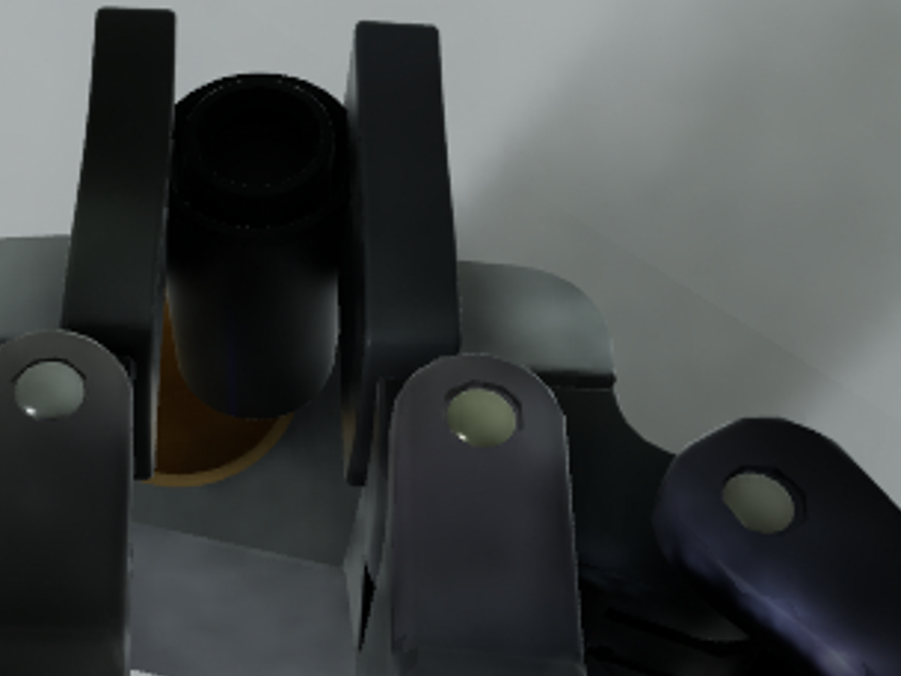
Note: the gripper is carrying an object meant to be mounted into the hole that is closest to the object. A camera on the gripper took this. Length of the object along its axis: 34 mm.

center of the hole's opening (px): (187, 379)
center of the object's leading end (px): (255, 353)
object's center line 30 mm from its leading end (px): (259, 161)
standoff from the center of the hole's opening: 4 mm
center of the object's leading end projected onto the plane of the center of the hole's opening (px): (258, 370)
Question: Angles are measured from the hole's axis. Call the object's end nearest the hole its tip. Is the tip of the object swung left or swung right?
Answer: It's swung left.
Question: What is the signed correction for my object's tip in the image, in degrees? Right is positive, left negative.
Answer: 7°
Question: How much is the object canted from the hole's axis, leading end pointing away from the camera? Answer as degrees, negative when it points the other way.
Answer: -2
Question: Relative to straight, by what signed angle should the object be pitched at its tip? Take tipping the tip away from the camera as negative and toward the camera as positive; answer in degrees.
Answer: -2°
